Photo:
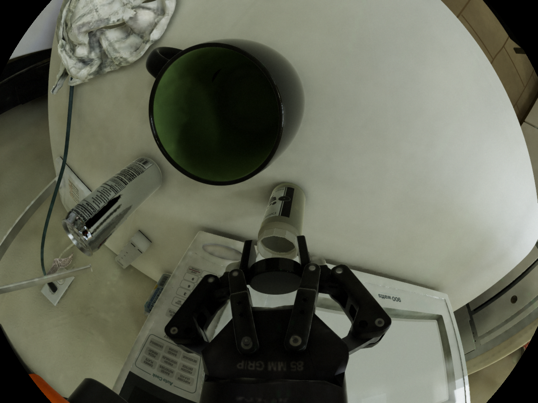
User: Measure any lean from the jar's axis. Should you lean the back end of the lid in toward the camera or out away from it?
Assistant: toward
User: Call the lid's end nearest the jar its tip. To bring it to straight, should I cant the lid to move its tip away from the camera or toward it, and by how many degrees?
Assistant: Tip away from the camera, 4°
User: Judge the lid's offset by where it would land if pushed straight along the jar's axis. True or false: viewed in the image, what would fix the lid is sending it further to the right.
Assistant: False
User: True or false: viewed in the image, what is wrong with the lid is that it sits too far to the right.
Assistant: True
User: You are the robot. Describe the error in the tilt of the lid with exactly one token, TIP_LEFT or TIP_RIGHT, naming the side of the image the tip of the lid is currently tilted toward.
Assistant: TIP_LEFT
